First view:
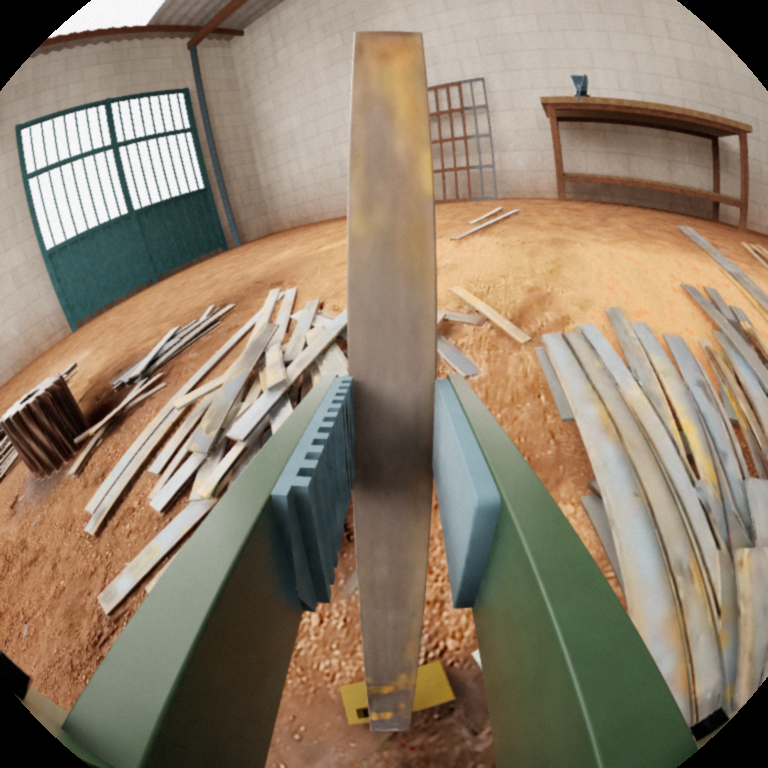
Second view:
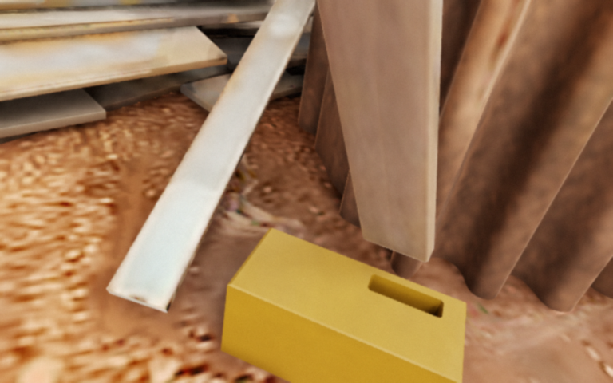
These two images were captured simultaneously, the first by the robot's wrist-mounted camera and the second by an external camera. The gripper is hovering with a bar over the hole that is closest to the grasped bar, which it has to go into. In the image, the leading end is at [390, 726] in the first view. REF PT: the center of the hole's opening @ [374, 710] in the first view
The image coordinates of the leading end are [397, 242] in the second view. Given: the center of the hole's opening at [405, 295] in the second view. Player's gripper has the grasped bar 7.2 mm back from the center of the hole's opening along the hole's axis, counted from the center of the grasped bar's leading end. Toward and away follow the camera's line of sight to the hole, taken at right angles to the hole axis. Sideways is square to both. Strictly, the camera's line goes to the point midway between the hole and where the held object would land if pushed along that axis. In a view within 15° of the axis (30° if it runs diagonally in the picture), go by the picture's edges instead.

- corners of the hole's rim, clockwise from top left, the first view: [355, 709], [391, 701], [394, 711], [358, 719]
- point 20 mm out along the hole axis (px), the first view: [367, 710]
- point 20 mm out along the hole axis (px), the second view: [429, 243]
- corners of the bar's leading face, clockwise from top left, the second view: [370, 223], [435, 246], [427, 263], [361, 238]
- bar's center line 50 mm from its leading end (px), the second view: [386, 115]
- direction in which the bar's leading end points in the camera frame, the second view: [0.21, 0.63, 0.74]
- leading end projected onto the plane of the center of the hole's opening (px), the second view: [390, 259]
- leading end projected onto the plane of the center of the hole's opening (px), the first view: [392, 726]
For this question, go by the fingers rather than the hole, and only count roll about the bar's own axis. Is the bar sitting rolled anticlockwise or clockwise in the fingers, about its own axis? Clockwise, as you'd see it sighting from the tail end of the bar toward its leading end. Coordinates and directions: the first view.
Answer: anticlockwise
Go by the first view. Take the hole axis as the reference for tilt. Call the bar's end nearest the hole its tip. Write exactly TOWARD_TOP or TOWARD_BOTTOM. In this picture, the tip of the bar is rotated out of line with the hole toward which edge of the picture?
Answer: TOWARD_BOTTOM
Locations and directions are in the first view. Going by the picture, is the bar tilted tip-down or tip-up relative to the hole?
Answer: tip-down
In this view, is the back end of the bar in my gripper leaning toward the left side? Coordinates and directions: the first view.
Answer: No
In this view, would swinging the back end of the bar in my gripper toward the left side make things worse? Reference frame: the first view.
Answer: No
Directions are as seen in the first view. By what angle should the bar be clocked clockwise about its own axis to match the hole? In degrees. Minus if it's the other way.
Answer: -12
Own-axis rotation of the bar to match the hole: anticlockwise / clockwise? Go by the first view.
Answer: anticlockwise
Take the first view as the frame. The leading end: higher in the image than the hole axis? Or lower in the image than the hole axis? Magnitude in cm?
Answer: lower, 1.0 cm
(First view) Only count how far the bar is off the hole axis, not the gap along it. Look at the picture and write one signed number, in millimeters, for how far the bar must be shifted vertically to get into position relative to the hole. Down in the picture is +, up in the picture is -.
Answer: -10 mm
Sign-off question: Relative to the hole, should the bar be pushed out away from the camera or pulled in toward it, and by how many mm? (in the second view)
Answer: In toward the camera, 12 mm
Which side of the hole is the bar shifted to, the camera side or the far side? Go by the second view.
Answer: The far side, 12 mm.
